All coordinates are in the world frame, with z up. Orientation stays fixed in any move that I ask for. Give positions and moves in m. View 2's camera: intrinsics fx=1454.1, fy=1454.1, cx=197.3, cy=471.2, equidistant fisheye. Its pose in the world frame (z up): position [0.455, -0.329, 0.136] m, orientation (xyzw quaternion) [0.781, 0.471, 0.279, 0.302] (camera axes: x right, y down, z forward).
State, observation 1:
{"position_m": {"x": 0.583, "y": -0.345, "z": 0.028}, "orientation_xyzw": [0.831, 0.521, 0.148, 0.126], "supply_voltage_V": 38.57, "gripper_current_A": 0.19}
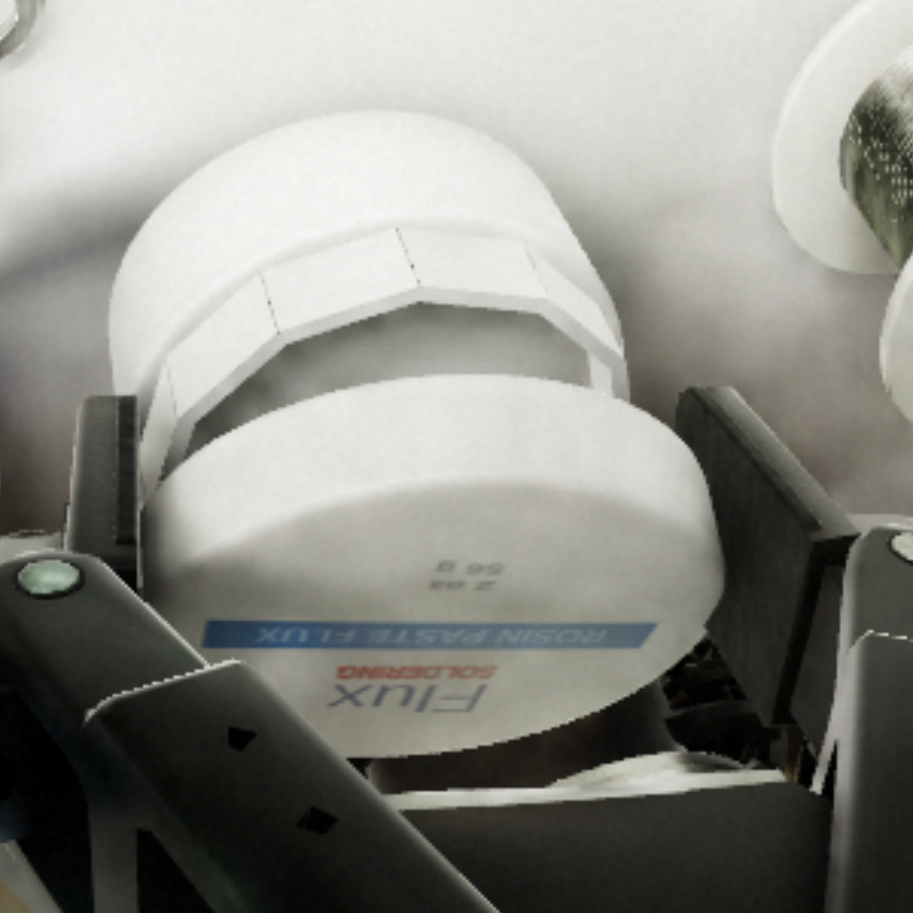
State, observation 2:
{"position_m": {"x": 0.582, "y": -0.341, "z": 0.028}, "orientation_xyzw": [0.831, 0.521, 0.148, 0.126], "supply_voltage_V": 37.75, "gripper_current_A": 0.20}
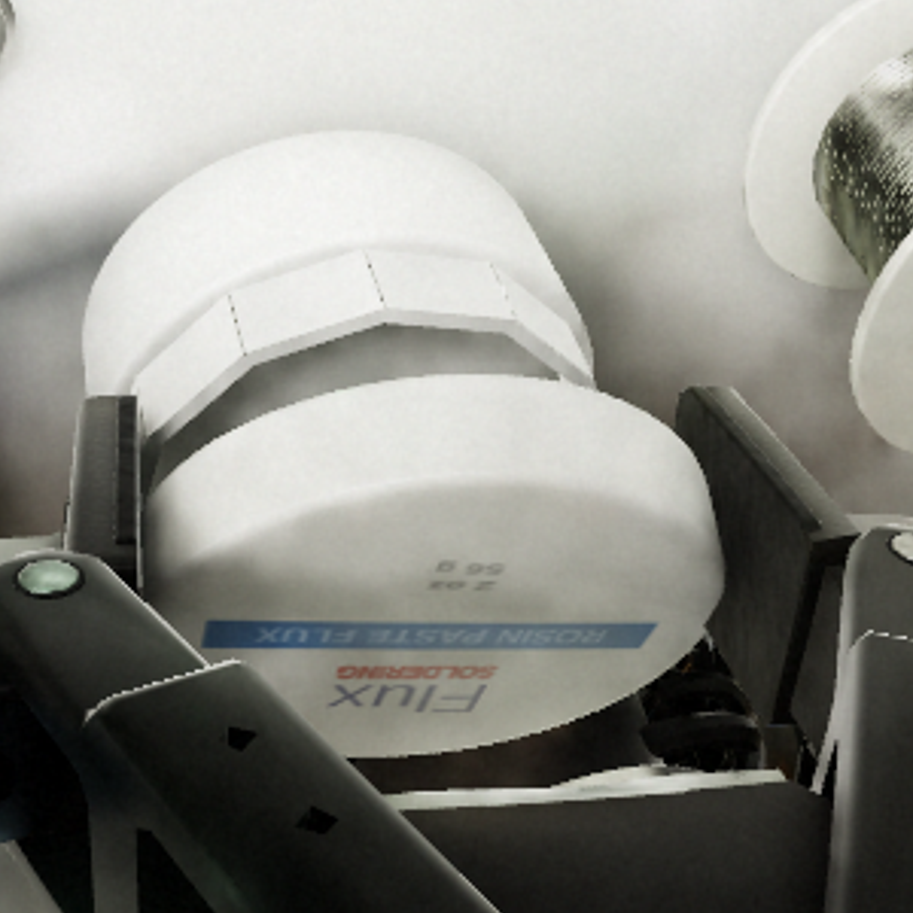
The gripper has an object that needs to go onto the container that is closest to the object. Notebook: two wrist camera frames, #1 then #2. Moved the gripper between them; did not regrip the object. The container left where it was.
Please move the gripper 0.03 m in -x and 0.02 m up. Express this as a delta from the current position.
{"x": -0.030, "y": 0.000, "z": 0.020}
